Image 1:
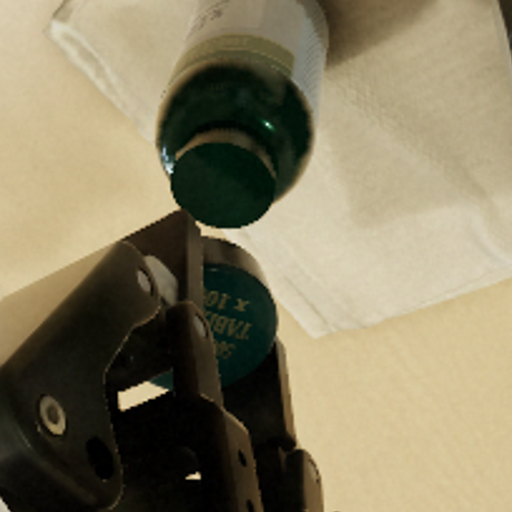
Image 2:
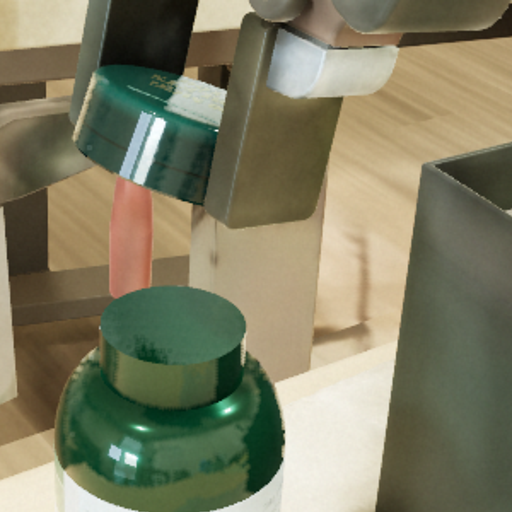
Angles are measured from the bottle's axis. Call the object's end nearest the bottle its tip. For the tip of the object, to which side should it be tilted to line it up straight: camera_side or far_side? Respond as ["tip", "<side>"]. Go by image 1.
["tip", "camera_side"]
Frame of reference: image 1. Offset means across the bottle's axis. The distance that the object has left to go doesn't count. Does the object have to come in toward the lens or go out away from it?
in
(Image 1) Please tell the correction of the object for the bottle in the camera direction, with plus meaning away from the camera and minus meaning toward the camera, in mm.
-8 mm
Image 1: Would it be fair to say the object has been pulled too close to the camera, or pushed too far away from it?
pushed
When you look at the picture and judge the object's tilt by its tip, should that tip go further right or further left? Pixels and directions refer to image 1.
The tip should go further right.
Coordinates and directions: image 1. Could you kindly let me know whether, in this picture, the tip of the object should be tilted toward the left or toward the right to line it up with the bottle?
The tip should be tilted toward the right.
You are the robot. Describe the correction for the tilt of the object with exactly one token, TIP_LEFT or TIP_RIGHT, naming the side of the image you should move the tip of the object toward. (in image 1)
TIP_RIGHT
